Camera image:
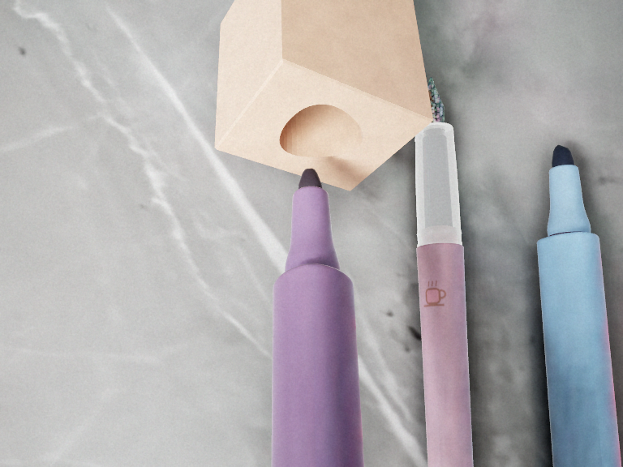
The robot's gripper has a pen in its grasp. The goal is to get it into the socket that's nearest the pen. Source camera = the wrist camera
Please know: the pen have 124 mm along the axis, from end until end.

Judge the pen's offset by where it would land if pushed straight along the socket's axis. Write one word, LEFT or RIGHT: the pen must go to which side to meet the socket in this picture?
RIGHT

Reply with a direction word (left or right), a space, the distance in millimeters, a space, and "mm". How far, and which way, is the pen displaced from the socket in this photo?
left 3 mm

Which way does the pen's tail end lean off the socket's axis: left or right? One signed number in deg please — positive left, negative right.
1

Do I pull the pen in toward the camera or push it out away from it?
Pull it in toward the camera, 4 mm.

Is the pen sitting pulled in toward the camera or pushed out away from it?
Pushed out away from the camera, 4 mm.
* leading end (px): (310, 167)
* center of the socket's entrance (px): (321, 134)
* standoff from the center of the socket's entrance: 6 mm
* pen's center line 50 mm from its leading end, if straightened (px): (320, 407)
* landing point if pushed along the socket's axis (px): (309, 145)
